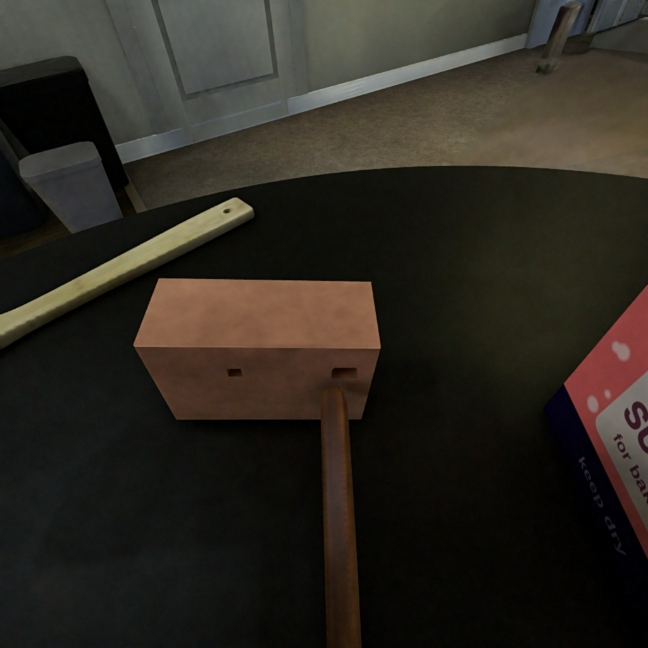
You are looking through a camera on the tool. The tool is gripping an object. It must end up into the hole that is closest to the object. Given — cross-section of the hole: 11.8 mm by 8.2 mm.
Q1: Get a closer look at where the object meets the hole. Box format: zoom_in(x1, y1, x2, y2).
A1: zoom_in(290, 340, 420, 470)
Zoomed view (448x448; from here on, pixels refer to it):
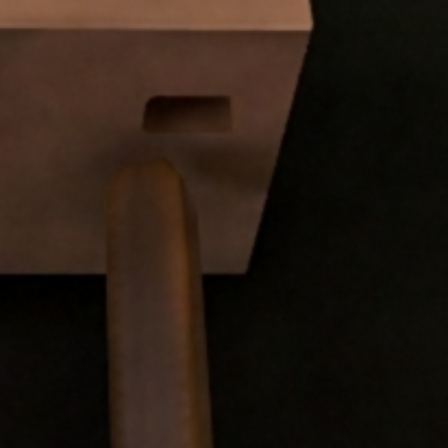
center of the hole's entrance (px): (192, 114)
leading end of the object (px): (149, 168)
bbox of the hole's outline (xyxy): [141, 95, 245, 132]
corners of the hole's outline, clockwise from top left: (145, 95), (245, 96), (237, 132), (141, 132)
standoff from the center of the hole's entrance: 3.7 mm
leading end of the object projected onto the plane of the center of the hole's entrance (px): (147, 142)
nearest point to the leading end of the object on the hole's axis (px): (194, 141)
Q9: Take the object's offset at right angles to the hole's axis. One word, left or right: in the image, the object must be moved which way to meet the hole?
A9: right
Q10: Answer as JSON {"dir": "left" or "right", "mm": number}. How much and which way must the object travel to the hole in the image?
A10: {"dir": "right", "mm": 5.6}
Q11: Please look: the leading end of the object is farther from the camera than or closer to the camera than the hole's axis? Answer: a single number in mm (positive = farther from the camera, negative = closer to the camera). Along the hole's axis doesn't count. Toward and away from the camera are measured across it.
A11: 5.8
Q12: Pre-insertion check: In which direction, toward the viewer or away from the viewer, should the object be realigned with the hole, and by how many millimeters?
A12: Toward the viewer, 5.8 mm
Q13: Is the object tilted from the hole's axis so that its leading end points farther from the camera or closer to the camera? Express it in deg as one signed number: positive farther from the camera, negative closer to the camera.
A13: -5.5
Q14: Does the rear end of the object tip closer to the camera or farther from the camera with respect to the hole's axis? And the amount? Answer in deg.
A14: farther, 5.5°
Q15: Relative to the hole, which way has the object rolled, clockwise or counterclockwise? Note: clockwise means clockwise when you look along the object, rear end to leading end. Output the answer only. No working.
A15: counterclockwise
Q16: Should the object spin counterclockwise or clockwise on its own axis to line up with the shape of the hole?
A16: clockwise
